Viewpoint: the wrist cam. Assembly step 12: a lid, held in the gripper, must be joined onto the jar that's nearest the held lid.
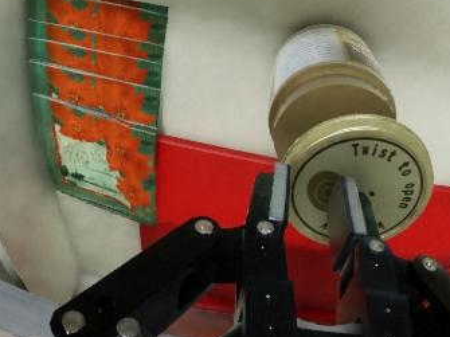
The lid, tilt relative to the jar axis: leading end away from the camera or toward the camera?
away
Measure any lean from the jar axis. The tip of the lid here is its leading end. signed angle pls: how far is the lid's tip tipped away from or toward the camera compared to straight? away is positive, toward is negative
+5.8°
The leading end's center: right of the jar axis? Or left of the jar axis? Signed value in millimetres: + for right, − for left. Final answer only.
5.2
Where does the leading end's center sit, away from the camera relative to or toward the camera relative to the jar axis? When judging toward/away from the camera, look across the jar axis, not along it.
away
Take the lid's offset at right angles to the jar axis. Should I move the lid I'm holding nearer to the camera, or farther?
I should move it nearer.
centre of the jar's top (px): (336, 140)
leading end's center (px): (355, 183)
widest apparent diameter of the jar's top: 125 px
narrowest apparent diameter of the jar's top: 100 px
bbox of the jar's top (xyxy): [272, 84, 397, 186]
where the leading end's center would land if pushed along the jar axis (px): (347, 144)
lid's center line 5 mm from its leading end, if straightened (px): (357, 190)
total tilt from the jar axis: 5.8°
